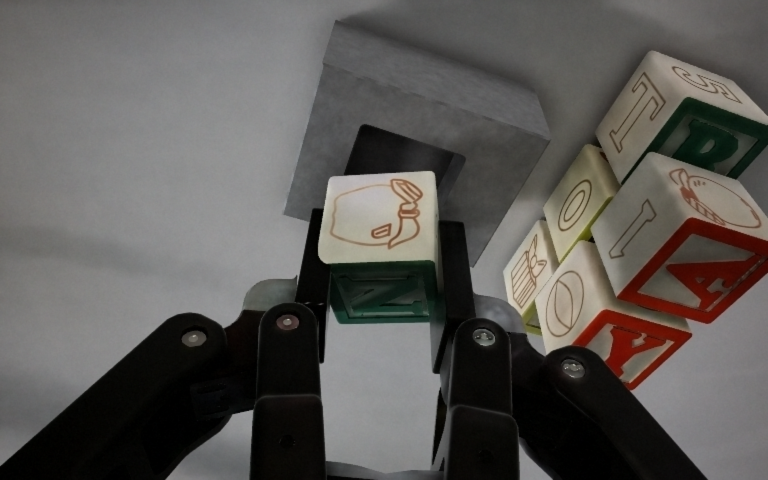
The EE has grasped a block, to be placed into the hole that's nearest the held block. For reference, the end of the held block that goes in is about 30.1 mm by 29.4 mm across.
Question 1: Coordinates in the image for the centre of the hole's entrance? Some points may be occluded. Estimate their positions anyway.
(396, 184)

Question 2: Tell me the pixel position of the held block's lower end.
(387, 207)

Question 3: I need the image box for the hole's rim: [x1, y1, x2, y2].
[331, 122, 468, 237]

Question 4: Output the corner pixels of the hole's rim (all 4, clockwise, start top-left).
(361, 122), (468, 156), (426, 237), (331, 210)

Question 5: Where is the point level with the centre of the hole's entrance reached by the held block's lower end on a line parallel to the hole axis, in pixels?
(388, 197)

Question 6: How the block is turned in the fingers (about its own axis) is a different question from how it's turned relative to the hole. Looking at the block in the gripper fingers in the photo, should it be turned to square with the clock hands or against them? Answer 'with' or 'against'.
with

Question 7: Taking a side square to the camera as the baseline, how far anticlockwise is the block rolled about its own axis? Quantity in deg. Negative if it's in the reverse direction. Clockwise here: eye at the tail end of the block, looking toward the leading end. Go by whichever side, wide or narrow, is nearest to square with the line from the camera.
+9.8

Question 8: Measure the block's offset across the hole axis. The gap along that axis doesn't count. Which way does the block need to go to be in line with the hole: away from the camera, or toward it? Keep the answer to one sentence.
It needs to go toward the camera.

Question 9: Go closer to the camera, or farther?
Closer.

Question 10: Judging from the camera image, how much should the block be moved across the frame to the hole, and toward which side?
2.2 mm toward the right

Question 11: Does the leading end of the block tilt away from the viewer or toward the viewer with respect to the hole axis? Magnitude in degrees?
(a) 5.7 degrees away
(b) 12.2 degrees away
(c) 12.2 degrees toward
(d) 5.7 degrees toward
c

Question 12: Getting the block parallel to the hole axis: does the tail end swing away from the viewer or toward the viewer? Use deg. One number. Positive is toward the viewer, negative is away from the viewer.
+12.2

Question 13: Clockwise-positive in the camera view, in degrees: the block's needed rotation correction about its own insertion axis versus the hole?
25.6°
